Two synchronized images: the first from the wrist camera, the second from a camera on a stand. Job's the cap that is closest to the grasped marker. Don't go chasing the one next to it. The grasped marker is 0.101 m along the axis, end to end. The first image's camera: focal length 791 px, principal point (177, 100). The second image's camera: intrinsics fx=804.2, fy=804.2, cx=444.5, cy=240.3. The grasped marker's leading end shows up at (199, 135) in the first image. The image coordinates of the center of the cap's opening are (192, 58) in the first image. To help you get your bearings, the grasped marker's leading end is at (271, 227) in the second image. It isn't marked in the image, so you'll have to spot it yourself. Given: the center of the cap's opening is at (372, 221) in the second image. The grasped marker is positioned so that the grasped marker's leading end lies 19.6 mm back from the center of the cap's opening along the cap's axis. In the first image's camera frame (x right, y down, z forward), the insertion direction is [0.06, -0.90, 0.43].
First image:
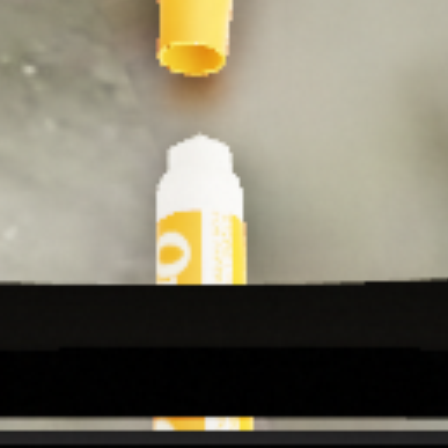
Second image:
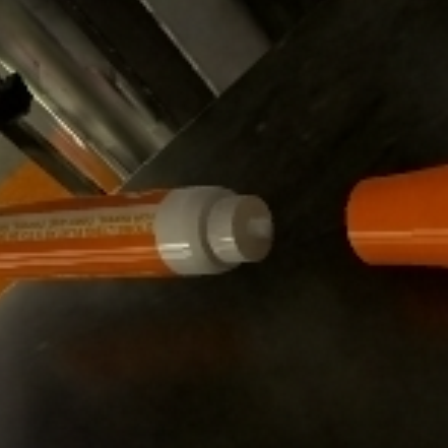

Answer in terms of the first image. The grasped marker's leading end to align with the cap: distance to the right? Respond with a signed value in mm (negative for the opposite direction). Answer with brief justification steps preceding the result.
Leading end at (199, 135), cap at (192, 58)
Gap along the axis ≈ 19.6 mm
Pushed straight in, it lands at (203, 52)
Its miss has a component of 10.9 px to the right
Scale that way ≈ 4.58 px/mm
Offset = 10.9 / 4.58 = 2.4 mm
=> -2.4
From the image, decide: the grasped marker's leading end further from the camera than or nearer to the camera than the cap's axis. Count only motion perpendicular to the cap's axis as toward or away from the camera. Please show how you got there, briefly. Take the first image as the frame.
The first image: leading end at (199, 135), cap at (192, 58)
The second image: leading end at (271, 227), cap at (372, 221)
Let g be the gap along the axis, d the offset away from the first image's camera, and s the offset to the right in the first image
s ≈ 2.4 mm
In the first image it looks 15.7 mm out along the axis: 0.88 g + 0.48 d = 15.7
In the second image it looks 18.3 mm out along the axis: 0.82 g - 0.43 d + 0.37 s = 18.3
Solving: g = 19.6 mm, d = -3.2 mm
=> nearer
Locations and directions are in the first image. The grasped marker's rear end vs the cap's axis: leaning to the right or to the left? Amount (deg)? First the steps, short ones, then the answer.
Leading end at (199, 135)
20 mm back along its center line: (200, 227)
If it were straight, that would be at (194, 229)
The difference has a component of 6.3 px to the right
At about 5.15 px/mm, that's 6.3 / 5.15 = 1.2 mm
Its rear end leans asin(1.2 / 20) = 3° that way, so its leading end points to the left
=> right, 3 deg
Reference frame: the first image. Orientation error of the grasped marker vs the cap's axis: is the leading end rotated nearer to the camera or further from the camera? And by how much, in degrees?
further, 5 deg
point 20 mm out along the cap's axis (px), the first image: (187, 142)
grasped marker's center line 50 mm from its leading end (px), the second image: (72, 239)
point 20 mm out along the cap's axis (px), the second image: (284, 227)
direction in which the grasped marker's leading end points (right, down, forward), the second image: [0.91, -0.04, -0.40]
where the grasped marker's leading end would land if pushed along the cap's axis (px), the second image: (359, 221)
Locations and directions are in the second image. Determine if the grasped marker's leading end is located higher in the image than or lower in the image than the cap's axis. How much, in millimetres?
higher, 0.2 mm
